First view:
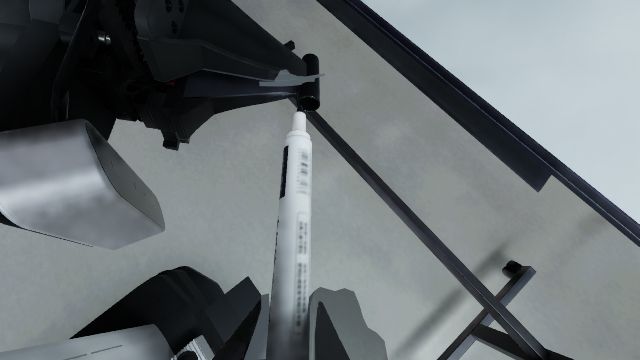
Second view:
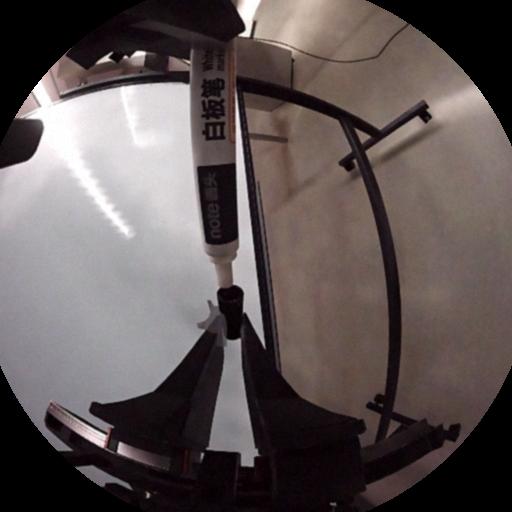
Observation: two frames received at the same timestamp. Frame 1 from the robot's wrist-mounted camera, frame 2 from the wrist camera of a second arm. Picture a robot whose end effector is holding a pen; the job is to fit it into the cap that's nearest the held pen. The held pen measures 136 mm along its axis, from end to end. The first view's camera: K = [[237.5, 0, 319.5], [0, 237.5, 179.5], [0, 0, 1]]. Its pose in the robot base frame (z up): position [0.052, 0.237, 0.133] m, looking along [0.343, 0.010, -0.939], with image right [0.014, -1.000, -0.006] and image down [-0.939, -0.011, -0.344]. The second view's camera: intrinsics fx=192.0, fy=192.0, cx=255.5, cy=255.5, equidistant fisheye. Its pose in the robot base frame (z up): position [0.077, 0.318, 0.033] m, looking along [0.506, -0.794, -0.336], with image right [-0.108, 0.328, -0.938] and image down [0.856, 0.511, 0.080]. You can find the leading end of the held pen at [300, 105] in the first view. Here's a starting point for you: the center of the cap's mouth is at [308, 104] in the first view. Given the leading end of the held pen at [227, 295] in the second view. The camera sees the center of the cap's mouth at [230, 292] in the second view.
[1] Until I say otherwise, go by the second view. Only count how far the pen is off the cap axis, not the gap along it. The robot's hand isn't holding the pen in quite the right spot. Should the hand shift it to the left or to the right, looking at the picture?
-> It should shift it to the right.

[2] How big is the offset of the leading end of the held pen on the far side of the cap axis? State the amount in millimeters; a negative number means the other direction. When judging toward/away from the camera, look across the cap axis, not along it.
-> -5.0

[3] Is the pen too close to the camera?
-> Yes.

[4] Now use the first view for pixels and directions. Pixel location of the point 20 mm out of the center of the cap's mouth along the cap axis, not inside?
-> [307, 132]

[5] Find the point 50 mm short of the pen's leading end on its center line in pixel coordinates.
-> [296, 182]

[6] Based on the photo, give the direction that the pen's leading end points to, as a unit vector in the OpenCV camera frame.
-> [0.00, -0.89, 0.45]

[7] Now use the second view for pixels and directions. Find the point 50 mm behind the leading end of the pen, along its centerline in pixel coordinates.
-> [216, 191]

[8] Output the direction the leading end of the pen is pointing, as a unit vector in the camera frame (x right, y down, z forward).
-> [0.00, 0.85, 0.53]

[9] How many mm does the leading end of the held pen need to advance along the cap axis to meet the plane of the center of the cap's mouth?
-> 3.3 mm

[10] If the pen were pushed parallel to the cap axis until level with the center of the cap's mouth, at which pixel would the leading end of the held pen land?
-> [227, 299]

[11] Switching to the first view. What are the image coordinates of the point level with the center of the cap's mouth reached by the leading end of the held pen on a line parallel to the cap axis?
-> [300, 101]

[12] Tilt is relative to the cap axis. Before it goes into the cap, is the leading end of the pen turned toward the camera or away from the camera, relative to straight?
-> away

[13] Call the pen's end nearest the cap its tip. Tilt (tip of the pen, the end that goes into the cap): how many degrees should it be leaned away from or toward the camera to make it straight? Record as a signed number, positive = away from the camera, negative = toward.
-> -3°
